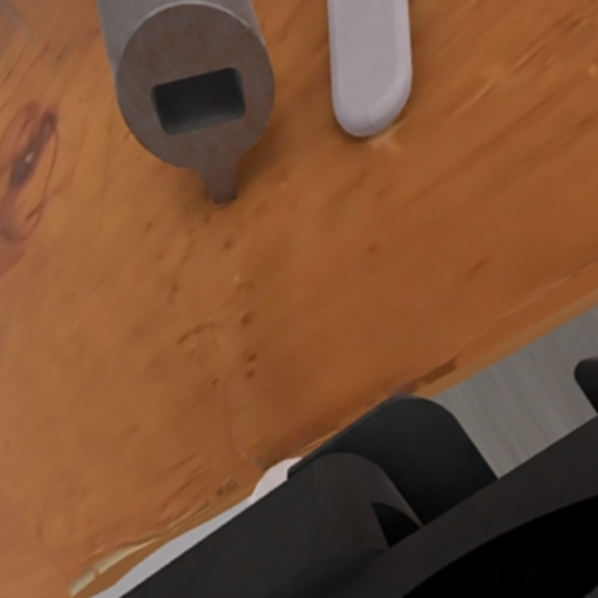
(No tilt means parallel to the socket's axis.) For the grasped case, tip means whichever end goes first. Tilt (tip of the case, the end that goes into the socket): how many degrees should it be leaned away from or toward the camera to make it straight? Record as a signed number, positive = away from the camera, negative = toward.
-14.9°

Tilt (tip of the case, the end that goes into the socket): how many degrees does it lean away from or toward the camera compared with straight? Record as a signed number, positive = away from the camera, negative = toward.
14.9°

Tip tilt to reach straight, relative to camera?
14.9° toward the camera.

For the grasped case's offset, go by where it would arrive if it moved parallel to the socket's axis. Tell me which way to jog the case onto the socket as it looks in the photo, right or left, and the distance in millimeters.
Right, 7.7 millimeters

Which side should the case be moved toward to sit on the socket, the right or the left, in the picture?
right

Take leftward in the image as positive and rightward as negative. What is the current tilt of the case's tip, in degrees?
14.8°

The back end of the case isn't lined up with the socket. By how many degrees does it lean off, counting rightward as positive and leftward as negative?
+14.8°
